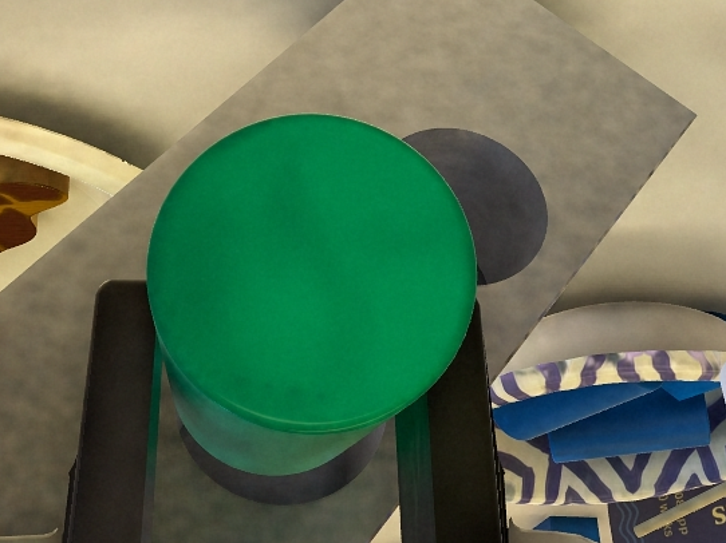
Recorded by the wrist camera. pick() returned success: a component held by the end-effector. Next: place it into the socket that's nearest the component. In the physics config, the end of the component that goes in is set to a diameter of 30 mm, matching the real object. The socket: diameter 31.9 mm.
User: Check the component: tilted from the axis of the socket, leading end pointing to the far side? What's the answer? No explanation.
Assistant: Yes
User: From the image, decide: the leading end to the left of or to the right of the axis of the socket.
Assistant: Left
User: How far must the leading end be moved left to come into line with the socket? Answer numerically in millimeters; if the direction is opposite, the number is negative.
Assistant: -2.3
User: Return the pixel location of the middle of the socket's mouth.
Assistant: [283, 399]
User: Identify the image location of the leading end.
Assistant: [277, 368]
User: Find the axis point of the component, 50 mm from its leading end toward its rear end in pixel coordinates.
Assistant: [305, 293]
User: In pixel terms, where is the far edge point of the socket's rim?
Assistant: [312, 308]
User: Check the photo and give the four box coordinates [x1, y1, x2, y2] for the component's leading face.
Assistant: [169, 267, 380, 475]
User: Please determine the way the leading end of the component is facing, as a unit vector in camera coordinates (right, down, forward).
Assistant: [-0.16, 0.28, 0.95]
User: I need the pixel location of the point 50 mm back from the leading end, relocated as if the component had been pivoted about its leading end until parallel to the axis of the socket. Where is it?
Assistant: [336, 178]
